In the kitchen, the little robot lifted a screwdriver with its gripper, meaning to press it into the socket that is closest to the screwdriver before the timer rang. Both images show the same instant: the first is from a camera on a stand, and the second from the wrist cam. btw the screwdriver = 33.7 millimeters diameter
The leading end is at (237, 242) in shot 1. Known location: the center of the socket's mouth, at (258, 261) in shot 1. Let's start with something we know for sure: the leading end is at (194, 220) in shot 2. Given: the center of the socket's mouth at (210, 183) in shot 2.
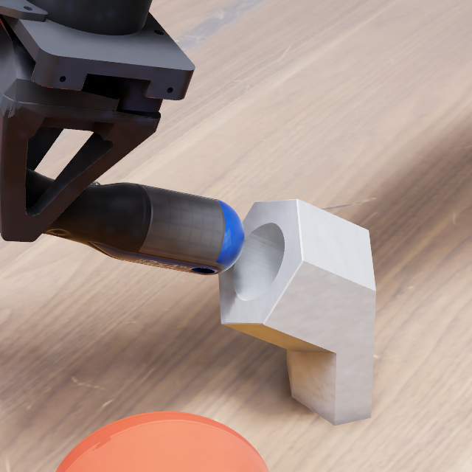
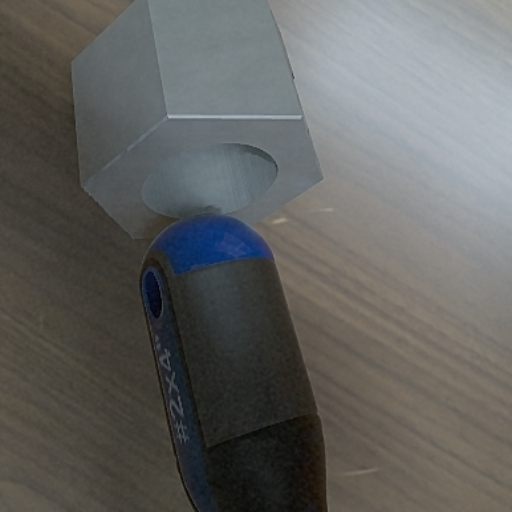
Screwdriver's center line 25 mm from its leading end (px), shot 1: (188, 233)
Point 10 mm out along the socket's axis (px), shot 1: (240, 254)
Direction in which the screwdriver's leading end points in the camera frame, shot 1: [0.86, 0.17, 0.48]
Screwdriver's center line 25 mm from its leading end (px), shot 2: (218, 317)
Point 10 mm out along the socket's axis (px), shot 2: (217, 216)
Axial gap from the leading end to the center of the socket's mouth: 10.8 mm
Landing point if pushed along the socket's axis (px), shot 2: (187, 185)
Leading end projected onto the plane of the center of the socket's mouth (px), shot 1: (257, 250)
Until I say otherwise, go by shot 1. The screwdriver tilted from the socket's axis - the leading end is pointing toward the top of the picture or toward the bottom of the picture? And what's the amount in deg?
10.4° up
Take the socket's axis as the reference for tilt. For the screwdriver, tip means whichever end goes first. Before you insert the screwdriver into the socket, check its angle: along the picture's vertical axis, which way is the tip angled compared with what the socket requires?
Up
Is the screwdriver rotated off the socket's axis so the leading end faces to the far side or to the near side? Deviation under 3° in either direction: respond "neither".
neither
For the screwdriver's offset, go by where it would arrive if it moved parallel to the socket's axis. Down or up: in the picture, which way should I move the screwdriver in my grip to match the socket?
down
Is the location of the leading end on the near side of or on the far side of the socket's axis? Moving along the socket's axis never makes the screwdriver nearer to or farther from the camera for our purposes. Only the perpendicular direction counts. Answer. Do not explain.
Far side
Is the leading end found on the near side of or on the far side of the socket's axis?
Far side
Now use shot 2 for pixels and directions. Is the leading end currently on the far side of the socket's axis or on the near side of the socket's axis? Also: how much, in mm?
1.6 mm to the near side
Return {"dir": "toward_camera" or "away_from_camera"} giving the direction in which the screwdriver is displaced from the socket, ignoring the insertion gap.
{"dir": "toward_camera"}
